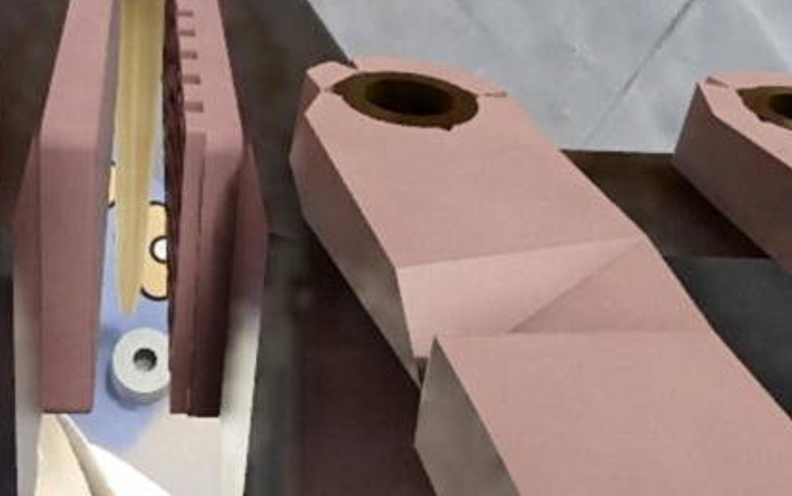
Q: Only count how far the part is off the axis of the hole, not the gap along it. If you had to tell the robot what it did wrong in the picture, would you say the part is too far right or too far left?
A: I'd say it's too far left.

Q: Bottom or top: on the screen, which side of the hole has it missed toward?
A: top

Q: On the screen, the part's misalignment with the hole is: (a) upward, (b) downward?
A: (a) upward

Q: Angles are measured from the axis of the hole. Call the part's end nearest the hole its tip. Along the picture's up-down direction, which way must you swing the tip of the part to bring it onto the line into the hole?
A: Upward

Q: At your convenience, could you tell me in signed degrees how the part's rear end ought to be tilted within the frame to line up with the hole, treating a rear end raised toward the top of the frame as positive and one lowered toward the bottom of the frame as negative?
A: -2°

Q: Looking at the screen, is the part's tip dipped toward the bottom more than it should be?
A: Yes
